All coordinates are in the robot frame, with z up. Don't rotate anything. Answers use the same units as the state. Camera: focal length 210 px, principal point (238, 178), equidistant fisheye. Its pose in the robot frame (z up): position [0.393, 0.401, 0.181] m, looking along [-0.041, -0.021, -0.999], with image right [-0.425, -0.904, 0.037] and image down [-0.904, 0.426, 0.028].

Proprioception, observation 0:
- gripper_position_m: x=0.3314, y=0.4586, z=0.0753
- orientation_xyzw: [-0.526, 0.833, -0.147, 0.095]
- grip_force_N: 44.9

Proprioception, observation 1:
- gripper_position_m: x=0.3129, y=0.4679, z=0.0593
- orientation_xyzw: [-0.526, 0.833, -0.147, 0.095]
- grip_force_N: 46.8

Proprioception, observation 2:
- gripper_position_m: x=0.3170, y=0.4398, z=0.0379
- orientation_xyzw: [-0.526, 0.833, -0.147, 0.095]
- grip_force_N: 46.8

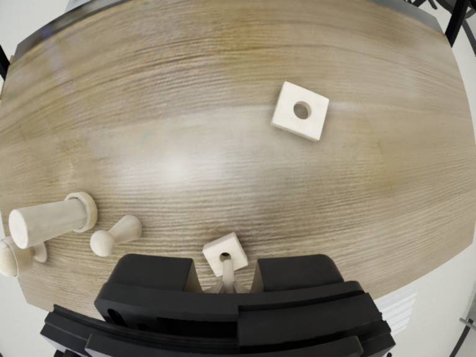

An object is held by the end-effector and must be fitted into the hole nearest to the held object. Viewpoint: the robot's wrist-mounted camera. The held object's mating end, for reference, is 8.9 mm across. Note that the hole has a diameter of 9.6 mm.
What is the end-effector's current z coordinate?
0.0379 m

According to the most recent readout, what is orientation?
[-0.526, 0.833, -0.147, 0.095]

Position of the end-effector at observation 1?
x=0.3129, y=0.4679, z=0.0593
